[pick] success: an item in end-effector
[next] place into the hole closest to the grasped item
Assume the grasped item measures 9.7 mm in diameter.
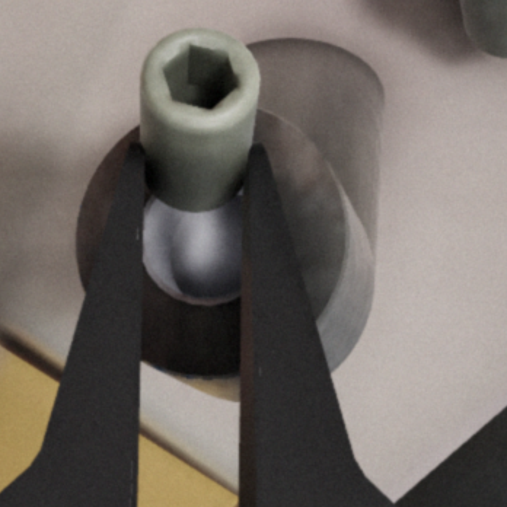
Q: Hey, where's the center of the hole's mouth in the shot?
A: (206, 233)
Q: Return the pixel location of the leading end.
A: (193, 166)
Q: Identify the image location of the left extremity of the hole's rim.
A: (144, 237)
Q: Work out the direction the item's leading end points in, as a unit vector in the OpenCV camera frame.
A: [0.03, 0.57, 0.82]
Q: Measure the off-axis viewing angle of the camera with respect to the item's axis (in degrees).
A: 26.7°
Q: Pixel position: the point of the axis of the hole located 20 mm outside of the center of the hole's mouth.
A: (152, 180)
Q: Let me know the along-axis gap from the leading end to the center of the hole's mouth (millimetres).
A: 6.6 mm
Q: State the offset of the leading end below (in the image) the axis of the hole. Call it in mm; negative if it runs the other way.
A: -4.7
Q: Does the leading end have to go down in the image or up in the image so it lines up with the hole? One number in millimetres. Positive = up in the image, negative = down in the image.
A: -4.7
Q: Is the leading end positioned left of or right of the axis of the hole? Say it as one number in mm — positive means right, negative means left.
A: 0.4
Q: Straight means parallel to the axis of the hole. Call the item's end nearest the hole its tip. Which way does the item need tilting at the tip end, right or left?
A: Right
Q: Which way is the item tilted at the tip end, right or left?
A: Left
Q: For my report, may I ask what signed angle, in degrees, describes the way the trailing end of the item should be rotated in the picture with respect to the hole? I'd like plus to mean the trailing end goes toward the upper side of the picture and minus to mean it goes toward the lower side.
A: -11.2°
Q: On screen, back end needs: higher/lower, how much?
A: Lower, 11.2°
